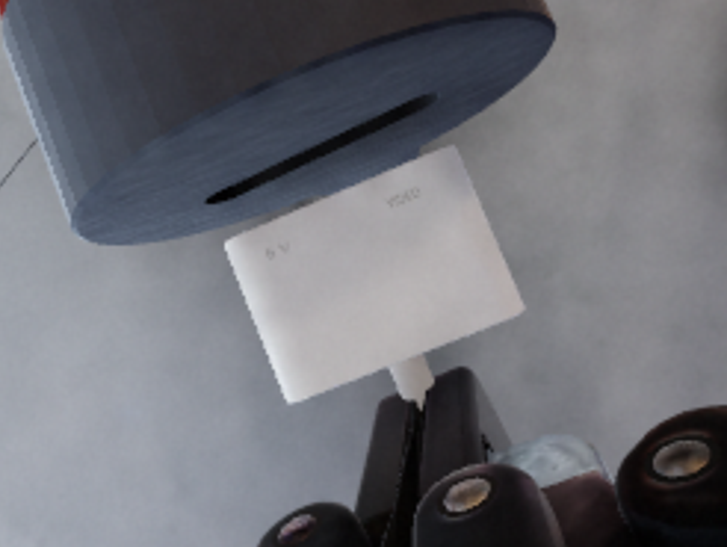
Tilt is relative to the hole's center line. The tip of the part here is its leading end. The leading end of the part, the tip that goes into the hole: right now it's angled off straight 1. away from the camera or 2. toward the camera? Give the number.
2

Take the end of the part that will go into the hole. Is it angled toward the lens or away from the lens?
Toward the lens

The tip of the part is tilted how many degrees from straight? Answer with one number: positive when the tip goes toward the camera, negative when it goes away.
+2°
